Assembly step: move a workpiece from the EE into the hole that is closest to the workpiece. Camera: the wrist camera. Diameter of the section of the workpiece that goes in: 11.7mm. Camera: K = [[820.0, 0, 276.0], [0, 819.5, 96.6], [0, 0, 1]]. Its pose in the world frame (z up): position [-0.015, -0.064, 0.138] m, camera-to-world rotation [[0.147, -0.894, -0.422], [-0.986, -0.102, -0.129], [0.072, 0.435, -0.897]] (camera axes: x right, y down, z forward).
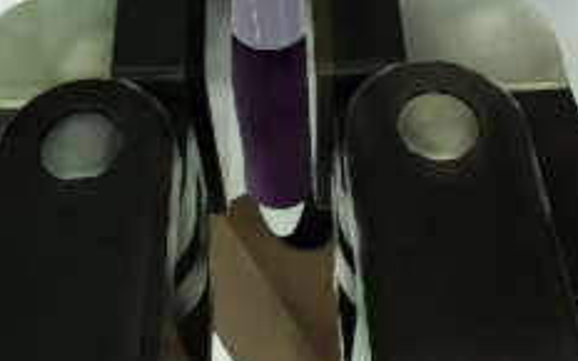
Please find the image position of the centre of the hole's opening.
(304, 219)

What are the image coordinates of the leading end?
(283, 226)

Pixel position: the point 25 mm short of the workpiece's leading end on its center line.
(277, 146)

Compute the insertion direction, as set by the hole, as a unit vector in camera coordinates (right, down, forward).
[-0.12, 0.63, 0.77]

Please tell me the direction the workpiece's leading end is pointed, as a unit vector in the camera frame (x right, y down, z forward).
[0.04, 0.62, 0.79]

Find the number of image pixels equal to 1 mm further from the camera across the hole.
4.6

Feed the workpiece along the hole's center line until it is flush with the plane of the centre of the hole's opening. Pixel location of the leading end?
(281, 234)

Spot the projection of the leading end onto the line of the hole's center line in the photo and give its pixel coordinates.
(306, 211)

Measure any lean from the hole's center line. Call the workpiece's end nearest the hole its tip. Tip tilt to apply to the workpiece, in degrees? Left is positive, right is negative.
+9°

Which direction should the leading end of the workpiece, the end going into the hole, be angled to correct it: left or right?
left

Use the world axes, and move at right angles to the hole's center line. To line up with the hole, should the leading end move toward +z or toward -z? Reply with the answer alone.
-z

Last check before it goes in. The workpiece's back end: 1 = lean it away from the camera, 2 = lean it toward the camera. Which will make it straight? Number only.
1

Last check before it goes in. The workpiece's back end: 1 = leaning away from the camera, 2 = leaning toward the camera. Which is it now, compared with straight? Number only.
2

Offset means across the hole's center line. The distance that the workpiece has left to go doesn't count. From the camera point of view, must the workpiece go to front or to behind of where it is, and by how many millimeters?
To behind, 4.3 mm

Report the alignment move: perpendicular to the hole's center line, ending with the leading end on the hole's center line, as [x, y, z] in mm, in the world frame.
[1.6, -4.3, -3.0]

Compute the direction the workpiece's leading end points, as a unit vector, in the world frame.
[-0.88, -0.20, -0.43]

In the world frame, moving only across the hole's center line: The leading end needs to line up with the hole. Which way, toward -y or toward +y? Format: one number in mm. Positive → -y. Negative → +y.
4.3

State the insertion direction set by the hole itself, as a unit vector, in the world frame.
[-0.90, -0.04, -0.42]

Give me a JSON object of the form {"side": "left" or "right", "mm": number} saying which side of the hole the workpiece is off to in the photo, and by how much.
{"side": "left", "mm": 3.3}

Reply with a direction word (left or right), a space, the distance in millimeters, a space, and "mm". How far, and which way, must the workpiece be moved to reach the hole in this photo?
right 3.3 mm
